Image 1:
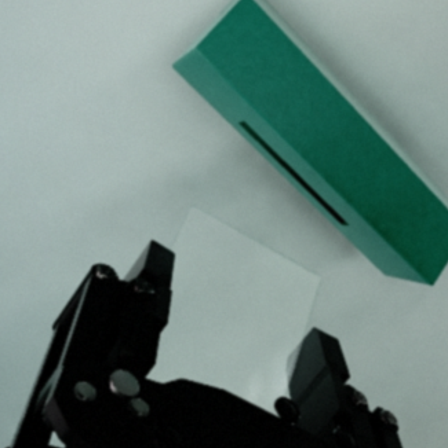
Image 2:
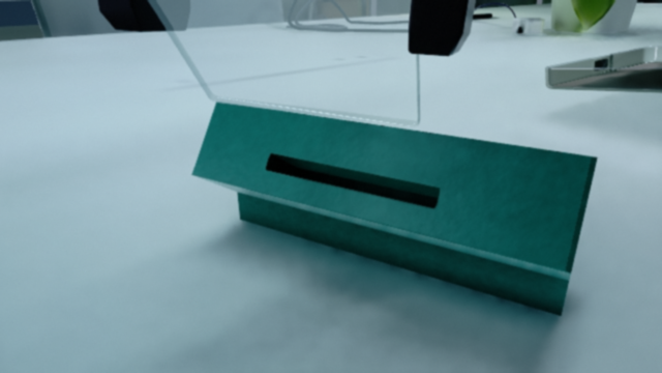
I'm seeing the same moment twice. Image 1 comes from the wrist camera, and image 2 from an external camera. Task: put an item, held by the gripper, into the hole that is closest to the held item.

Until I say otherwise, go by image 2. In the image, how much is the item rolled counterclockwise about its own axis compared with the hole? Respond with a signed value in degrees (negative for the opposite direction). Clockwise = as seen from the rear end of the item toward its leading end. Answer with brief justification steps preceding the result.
Across its leading end, its midline runs from (212, 99) to (419, 125)
Matched to the hole, that would run from (217, 90) to (416, 136)
So it's rolled about 7° counterclockwise
Answer: 7
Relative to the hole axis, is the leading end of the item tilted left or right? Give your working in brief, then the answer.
Leading end at (309, 111)
20 mm back along its center line: (286, 47)
If it were straight, that would be at (259, 72)
The difference has a component of 23.2 px right
At about 4.57 px/mm, that's 23.2 / 4.57 = 5.1 mm
Its rear end leans asin(5.1 / 20) = 15° that way, so its leading end points left
Answer: Left
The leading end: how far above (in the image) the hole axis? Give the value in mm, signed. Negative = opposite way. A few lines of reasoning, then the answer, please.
Leading end at (309, 111), hole at (344, 178)
Gap along the axis ≈ 28.0 mm
Pushed straight in, it lands at (355, 149)
Its miss has a component of 27.1 px up in the image
Scale that way ≈ 3.38 px/mm
Offset = 27.1 / 3.38 = 8.0 mm
Answer: 8.0
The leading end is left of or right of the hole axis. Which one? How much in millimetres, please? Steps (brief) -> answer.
Leading end at (309, 111), hole at (344, 178)
Gap along the axis ≈ 28.0 mm
Pushed straight in, it lands at (355, 149)
Its miss has a component of 12.1 px right
Scale that way ≈ 3.3 px/mm
Offset = 12.1 / 3.3 = 3.7 mm
Answer: Right, 3.7 mm
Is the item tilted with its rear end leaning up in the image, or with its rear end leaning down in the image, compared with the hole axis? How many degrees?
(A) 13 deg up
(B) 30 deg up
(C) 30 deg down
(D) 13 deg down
A
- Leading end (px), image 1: (259, 241)
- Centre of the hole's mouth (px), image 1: (295, 175)
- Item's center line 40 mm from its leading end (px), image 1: (213, 360)
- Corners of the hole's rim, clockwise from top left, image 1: (238, 122), (244, 121), (350, 225), (342, 225)
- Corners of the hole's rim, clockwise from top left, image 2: (270, 153), (441, 188), (435, 208), (264, 169)
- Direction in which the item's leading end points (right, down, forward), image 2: [0.18, 0.47, 0.86]
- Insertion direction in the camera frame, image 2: [0.43, 0.24, 0.87]
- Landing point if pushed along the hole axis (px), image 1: (309, 176)
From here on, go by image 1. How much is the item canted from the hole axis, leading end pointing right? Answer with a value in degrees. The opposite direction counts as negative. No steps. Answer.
-15
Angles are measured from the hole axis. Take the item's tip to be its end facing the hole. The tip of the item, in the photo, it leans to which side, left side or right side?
left
